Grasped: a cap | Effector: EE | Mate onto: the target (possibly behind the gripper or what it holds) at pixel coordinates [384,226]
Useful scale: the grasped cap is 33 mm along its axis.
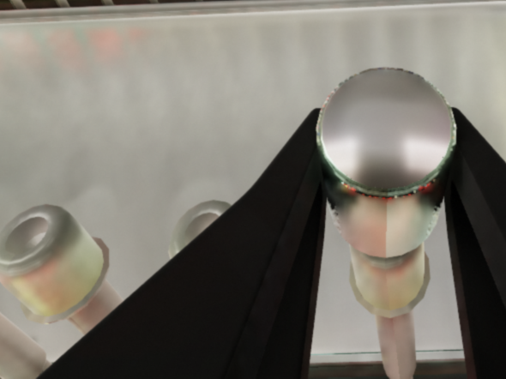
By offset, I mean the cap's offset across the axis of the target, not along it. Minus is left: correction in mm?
-1 mm
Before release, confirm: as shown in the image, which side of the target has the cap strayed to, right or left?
Right
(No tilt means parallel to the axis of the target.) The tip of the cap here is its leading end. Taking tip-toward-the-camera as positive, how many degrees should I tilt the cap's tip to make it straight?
8 degrees
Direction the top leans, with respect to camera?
Toward the camera.
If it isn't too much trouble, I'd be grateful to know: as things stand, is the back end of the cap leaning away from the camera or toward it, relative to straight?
Toward
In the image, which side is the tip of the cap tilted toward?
Left
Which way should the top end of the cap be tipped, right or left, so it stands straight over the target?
It should be tipped left.
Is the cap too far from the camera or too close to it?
Too close to the camera, by 6 mm.
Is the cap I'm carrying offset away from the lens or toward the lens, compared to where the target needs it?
It's offset toward the lens.
